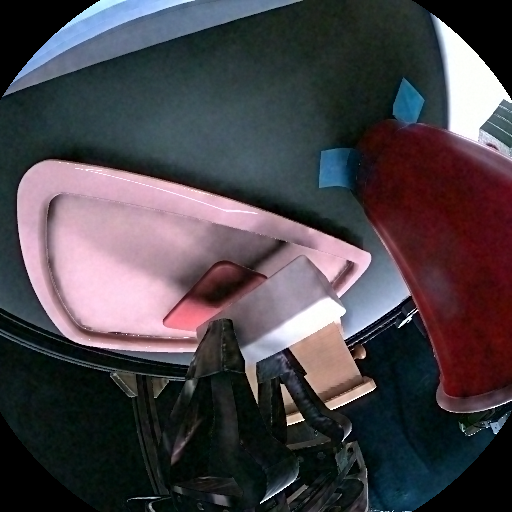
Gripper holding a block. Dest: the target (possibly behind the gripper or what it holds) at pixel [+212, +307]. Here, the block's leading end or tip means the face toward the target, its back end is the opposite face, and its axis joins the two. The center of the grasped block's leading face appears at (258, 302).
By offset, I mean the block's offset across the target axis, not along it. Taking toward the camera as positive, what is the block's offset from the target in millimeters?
22 mm
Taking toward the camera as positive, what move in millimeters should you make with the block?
-22 mm
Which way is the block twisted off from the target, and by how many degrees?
Clockwise, 7°
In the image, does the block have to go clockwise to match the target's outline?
No.
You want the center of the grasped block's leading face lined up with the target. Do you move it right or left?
Left
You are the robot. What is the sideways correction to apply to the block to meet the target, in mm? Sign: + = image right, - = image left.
-27 mm
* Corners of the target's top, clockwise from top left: (221, 261), (274, 281), (207, 334), (159, 327)
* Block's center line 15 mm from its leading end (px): (267, 327)
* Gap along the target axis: 17 mm
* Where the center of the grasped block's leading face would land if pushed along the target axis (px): (249, 277)
